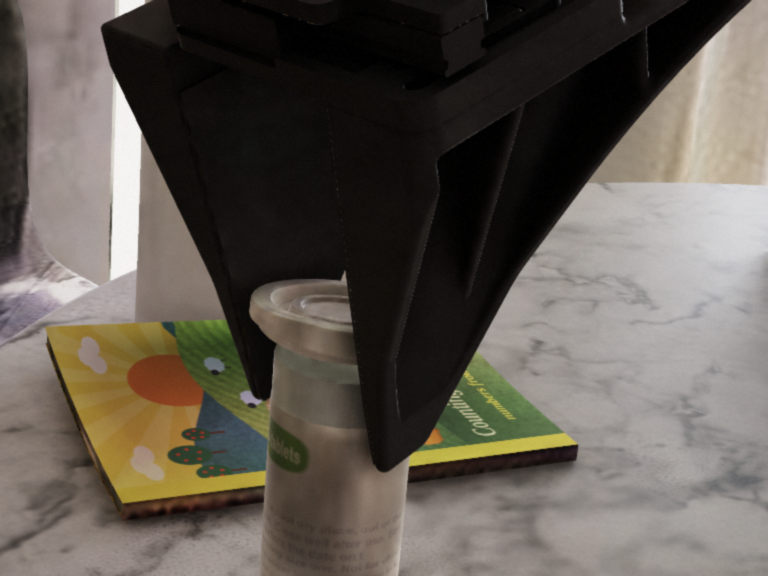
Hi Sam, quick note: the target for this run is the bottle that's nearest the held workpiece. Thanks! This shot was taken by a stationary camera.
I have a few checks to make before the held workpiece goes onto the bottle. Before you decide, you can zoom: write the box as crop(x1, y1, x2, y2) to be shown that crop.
crop(190, 230, 460, 500)
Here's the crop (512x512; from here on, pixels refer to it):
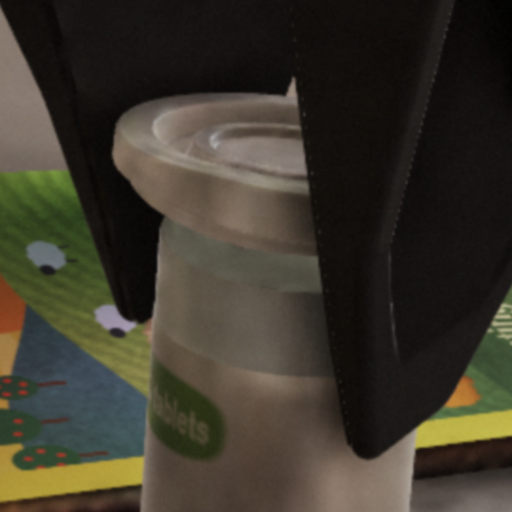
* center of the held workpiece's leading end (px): (281, 201)
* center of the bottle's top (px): (297, 235)
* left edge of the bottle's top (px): (159, 224)
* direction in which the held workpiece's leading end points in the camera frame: [-0.14, 0.93, 0.33]
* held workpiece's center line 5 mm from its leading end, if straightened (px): (285, 155)
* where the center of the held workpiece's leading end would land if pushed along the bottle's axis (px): (278, 238)

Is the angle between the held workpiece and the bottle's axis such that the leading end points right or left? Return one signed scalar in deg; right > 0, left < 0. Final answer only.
-3

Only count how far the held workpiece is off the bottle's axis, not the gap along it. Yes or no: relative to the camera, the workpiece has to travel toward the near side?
No

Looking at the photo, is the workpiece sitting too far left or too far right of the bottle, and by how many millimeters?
Too far left, 1.9 mm
